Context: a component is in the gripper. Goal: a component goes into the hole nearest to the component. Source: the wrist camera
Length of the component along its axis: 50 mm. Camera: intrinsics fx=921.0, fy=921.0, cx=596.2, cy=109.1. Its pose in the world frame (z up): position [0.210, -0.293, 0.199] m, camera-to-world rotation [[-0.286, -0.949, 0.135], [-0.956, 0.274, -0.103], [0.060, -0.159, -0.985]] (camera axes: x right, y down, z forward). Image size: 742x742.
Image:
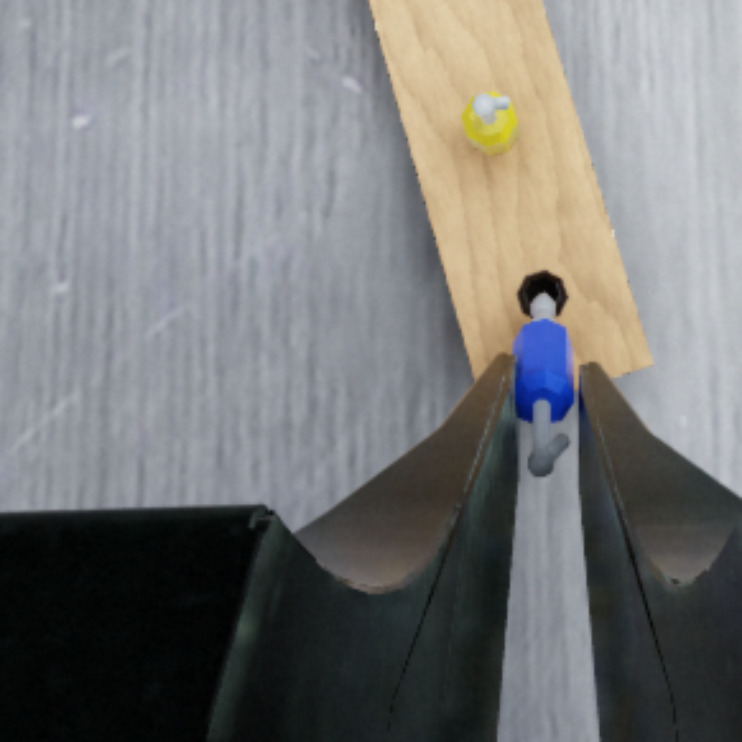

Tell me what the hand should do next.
Tilt the component's back end 25° toward the top of the picture, pivoting on its leading end. Then guide it straight in.
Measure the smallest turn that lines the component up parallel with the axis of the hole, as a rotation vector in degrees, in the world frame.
[7, 24, 0]
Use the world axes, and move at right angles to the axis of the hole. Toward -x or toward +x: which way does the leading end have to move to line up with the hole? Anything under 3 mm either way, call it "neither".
neither
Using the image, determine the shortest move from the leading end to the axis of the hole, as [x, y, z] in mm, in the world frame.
[0.0, 0.2, 0.0]
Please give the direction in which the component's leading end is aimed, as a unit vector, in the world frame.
[0.40, -0.13, -0.91]
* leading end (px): [543, 296]
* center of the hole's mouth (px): [542, 296]
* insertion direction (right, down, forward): [-0.06, 0.16, 0.99]
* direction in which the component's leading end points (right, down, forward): [-0.05, -0.27, 0.96]
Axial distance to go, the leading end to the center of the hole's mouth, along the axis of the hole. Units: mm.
Unclear when looking along the axis: roughly 0 to 15 mm. A side view would help.
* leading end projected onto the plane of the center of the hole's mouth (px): [543, 296]
